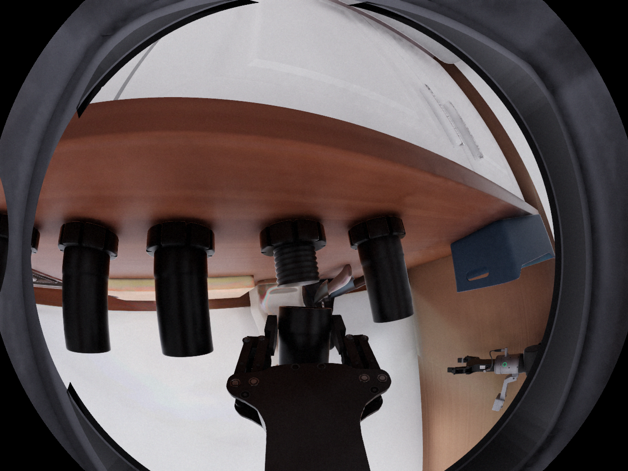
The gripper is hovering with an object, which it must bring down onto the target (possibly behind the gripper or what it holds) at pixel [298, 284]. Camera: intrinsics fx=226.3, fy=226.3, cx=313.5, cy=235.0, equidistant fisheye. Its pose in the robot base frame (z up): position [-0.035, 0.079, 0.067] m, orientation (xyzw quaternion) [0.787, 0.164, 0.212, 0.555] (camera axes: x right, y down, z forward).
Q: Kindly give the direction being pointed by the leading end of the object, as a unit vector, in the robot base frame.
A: [0.16, 0.11, -0.98]
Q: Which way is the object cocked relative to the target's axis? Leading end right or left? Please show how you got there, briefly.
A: Leading end at (305,307)
30 mm back along its center line: (304,343)
If it were straight, that would be at (311,343)
The difference has a component of 7.0 px left
At about 1.24 px/mm, that's 7.0 / 1.24 = 5.6 mm
Its rear end leans asin(5.6 / 30) = 11° that way, so its leading end points right
=> Right
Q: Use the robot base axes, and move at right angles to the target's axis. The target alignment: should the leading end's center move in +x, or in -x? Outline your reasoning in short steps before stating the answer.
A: Move right ≈ -3.0 mm, along [0.89, 0.46, 0.00]
Move away from the camera ≈ -2.2 mm, along [0.46, -0.89, 0.00]
x: -3.0 × 0.89 + -2.2 × 0.46 = -3.7 mm
=> -x
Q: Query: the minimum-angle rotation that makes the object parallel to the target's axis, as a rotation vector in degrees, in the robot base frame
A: [-6, 9, 0]
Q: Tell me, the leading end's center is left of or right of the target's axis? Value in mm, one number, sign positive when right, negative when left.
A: 3.0
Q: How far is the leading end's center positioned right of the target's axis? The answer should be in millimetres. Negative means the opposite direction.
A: 3.0
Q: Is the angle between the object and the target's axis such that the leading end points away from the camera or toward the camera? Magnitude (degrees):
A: 1° toward
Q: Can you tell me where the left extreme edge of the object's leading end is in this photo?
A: (279,305)
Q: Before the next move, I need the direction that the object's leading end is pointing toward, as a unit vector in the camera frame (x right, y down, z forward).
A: [0.04, -0.96, 0.28]
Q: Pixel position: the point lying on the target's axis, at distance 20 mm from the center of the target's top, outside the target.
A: (302,308)
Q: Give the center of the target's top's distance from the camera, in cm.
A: 18.5 cm
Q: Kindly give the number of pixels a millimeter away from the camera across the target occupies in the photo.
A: 0.1
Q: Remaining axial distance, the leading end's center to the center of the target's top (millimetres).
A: 19.3 mm
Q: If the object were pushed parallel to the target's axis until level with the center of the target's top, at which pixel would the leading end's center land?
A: (302,284)
